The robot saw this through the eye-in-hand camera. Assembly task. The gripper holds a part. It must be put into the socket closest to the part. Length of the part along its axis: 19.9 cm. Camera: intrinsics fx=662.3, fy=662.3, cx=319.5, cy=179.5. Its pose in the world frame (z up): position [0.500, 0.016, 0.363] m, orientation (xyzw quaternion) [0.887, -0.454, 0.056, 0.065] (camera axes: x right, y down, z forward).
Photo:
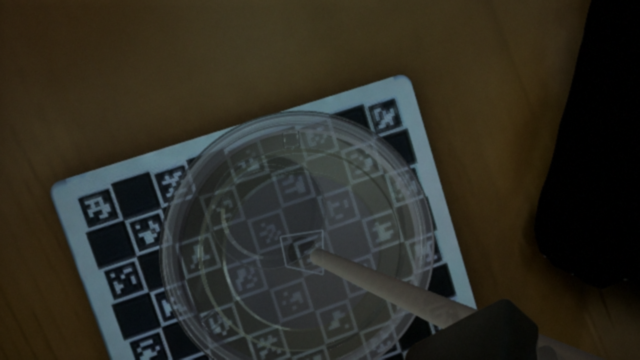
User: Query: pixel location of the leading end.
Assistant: [318, 256]
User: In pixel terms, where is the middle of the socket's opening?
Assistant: [307, 251]
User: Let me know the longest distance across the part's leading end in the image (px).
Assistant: 17 px
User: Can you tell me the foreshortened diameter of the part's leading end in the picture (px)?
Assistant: 16 px
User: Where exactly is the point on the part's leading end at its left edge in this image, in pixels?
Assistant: [309, 256]
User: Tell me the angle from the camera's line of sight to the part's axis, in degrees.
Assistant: 14°
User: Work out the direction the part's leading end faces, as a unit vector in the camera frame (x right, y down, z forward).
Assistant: [-0.23, 0.01, 0.97]
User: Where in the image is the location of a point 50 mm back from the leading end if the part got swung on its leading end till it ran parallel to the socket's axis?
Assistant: [345, 287]
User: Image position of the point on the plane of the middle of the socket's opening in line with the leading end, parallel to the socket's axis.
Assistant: [317, 255]
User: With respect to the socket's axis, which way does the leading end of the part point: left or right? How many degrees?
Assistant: left, 4°
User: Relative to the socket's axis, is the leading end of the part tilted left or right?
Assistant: left
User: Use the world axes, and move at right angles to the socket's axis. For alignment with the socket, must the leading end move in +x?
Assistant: no
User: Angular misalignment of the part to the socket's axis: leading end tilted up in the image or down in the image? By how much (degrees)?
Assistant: down, 4°
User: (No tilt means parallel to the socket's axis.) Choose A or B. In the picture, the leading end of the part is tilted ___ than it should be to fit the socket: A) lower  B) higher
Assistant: A
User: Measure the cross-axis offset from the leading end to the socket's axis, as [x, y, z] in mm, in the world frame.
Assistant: [-1.0, 3.6, 0.0]
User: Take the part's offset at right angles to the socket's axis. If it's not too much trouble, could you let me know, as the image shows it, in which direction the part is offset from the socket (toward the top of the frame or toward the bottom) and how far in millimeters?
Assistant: Toward the bottom of the frame, 1.3 mm
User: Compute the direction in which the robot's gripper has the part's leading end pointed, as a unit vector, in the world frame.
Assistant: [-0.10, 0.01, -0.99]
